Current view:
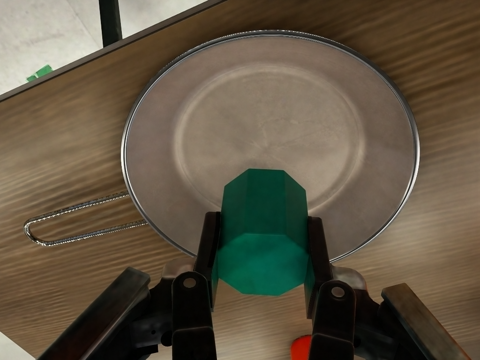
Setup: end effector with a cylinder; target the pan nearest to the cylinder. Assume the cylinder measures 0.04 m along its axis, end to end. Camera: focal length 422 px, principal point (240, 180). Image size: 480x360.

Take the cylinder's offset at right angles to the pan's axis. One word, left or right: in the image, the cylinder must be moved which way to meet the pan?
right
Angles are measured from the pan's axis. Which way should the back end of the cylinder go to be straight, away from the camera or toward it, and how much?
Toward the camera, 2 degrees.
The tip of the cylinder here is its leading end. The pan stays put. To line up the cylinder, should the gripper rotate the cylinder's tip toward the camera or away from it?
Rotate the tip 2° away from the camera.
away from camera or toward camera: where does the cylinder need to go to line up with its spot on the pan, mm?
toward camera, 8.7 mm
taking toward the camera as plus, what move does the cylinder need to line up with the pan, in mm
+8.7 mm
